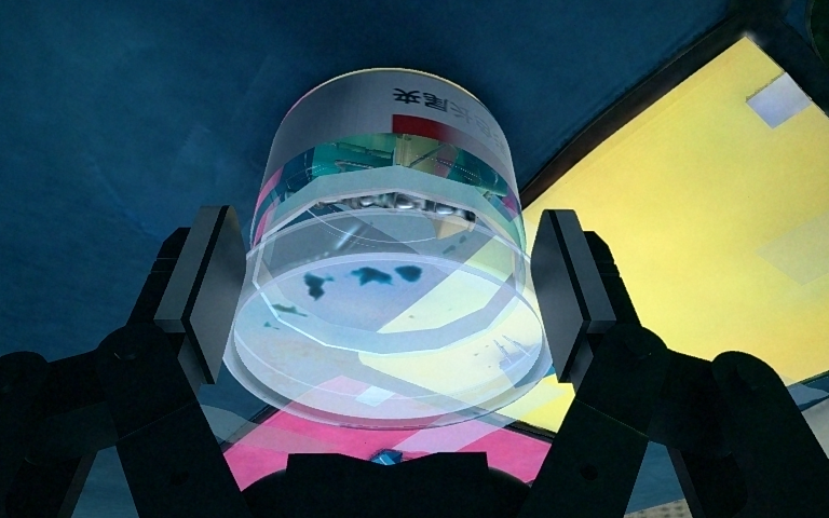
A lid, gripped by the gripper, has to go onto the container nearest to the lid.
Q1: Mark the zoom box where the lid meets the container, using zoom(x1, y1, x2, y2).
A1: zoom(160, 18, 660, 518)
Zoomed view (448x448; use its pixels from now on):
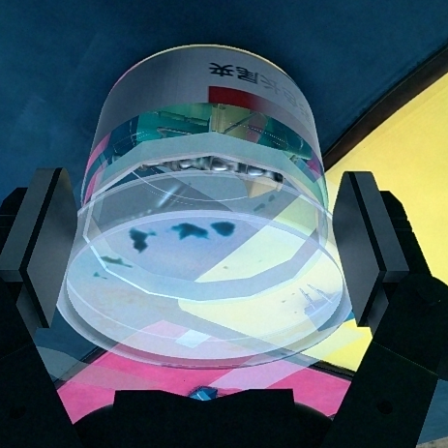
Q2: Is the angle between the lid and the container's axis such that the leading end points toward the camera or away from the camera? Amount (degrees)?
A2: away, 1 degree
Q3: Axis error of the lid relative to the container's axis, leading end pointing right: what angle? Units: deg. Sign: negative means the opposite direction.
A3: 0
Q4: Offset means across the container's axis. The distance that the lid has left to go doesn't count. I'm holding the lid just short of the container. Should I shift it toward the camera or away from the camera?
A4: I should shift it away from the camera.
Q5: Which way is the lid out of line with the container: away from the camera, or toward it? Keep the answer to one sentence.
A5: It is out of line toward the camera.
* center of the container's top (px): [205, 241]
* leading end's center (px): [206, 274]
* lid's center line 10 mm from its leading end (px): [206, 298]
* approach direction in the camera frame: [-0.01, -0.76, 0.65]
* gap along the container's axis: 20 mm
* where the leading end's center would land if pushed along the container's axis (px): [207, 230]
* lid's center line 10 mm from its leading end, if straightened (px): [206, 299]
